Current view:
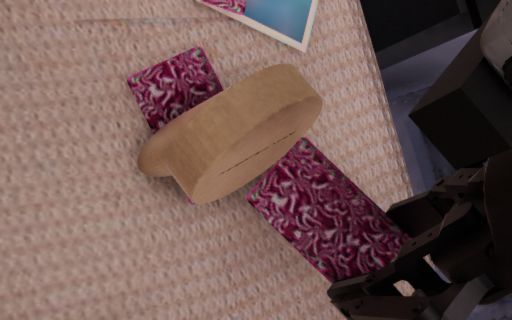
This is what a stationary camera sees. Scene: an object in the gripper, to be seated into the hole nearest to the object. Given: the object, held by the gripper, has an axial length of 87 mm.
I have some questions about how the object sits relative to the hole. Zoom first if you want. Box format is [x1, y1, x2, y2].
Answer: [140, 20, 440, 320]
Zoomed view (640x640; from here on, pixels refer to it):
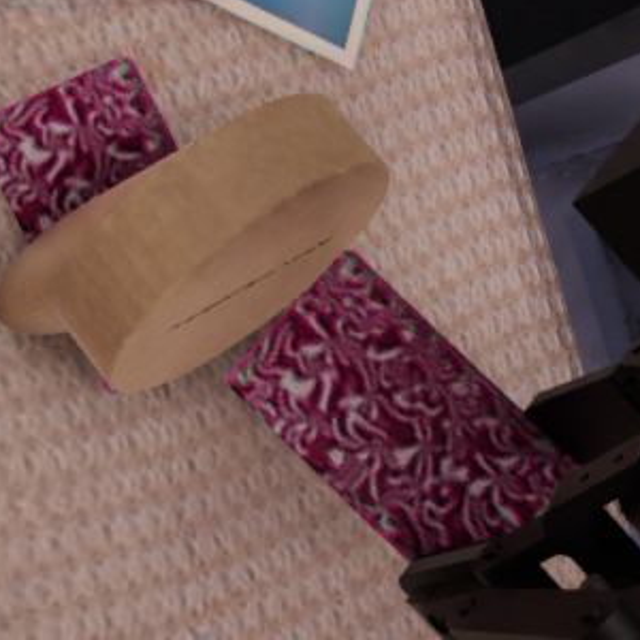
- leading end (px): (288, 310)
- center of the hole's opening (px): (253, 282)
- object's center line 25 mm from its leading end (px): (358, 377)
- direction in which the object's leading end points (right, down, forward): [-0.72, -0.69, 0.00]
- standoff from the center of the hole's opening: 12.3 mm
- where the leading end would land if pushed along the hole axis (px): (259, 273)
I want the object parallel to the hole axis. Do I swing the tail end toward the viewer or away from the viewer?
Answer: toward
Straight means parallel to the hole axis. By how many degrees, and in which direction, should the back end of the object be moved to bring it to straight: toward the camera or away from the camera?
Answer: 14.1°, toward the camera
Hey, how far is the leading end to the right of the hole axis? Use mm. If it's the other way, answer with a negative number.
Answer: 2.7
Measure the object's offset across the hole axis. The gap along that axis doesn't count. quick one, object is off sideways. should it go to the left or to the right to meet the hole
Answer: to the left
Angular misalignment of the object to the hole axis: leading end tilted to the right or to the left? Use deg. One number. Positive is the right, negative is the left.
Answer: -7.9
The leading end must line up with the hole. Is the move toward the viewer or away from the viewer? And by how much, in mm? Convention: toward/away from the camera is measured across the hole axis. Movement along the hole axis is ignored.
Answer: Can't tell exactly from this view: probably between 0.0 mm and 10.0 mm away. I'd look again from closer, or from another side.
